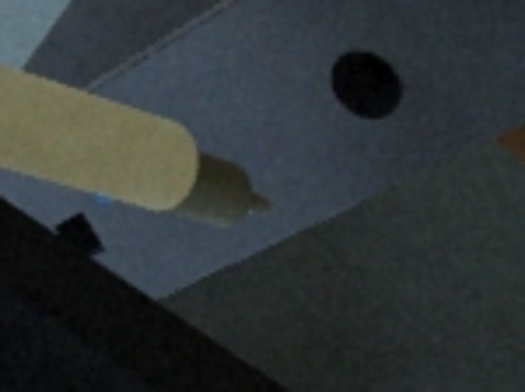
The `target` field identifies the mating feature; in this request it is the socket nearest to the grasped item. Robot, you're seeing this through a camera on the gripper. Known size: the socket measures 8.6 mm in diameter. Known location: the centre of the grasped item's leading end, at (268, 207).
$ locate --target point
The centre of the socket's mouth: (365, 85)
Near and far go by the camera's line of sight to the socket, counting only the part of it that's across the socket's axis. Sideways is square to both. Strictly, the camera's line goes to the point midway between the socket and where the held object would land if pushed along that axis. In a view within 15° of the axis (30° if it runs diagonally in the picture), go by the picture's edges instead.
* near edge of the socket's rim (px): (387, 62)
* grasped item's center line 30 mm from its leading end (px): (71, 148)
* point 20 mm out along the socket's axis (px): (303, 148)
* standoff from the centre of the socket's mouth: 28.1 mm
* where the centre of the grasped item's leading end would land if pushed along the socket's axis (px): (360, 112)
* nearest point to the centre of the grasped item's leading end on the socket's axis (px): (274, 177)
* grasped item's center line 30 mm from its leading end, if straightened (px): (138, 344)
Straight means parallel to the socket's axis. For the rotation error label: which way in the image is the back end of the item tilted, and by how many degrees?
Left, 33°
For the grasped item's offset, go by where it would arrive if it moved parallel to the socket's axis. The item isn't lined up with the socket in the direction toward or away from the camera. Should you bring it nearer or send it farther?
Nearer
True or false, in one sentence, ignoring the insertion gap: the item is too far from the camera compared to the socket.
True, it is too far from the camera.
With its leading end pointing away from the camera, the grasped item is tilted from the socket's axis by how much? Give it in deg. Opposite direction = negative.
13
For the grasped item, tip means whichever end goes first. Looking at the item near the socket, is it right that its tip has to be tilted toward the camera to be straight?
Yes
